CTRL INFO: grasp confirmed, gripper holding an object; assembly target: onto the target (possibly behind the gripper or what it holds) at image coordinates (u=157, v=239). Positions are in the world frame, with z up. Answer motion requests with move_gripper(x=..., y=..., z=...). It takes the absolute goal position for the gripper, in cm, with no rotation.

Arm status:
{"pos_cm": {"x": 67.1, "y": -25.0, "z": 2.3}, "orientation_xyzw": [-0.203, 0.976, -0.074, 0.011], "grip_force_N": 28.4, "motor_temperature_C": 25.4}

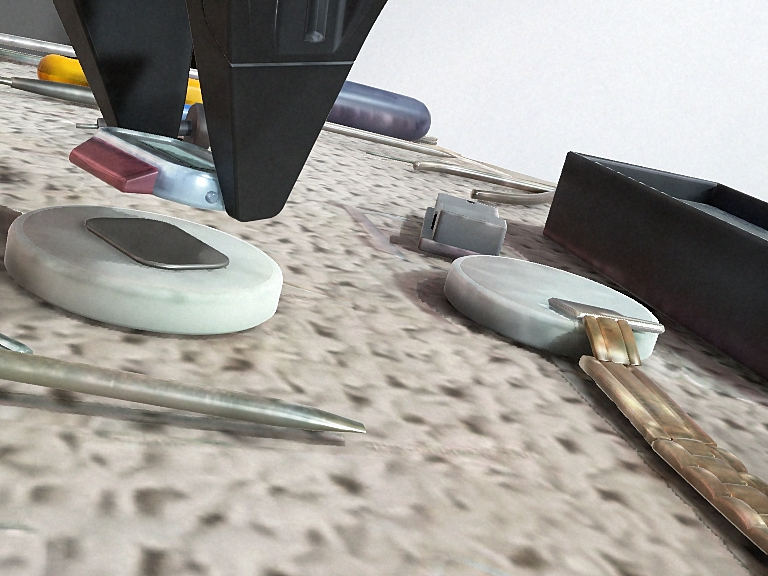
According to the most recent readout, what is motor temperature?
25.4 C

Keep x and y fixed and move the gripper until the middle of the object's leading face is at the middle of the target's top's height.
move_gripper(x=67.1, y=-25.0, z=1.1)

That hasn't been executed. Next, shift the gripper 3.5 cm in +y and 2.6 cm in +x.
move_gripper(x=69.7, y=-21.5, z=2.3)
